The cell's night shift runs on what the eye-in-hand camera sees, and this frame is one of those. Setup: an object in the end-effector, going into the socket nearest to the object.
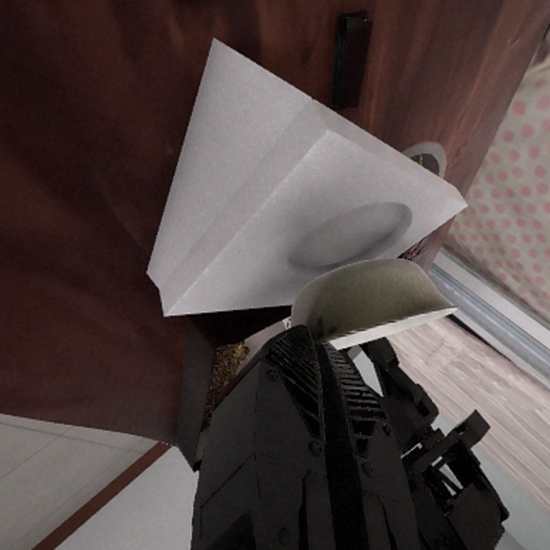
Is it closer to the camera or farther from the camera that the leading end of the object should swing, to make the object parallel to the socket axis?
farther

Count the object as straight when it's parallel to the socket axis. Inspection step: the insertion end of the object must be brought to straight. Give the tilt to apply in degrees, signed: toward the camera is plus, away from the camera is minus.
-4°

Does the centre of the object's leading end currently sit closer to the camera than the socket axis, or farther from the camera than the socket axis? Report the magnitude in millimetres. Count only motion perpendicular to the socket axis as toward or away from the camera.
Unclear from this view: somewhere between 1 mm farther and 11 mm farther. A closer look or another angle would help.

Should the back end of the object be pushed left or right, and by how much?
Right, 9°

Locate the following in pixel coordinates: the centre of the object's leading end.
(353,273)

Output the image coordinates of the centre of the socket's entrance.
(352,245)

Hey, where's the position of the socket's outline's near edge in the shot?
(338,214)

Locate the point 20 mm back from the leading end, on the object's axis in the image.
(362,303)

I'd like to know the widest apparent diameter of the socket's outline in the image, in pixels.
137

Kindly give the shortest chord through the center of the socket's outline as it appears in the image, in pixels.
56

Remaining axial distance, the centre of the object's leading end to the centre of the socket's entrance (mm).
15 mm

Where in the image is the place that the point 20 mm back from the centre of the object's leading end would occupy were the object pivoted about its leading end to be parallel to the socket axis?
(366,301)
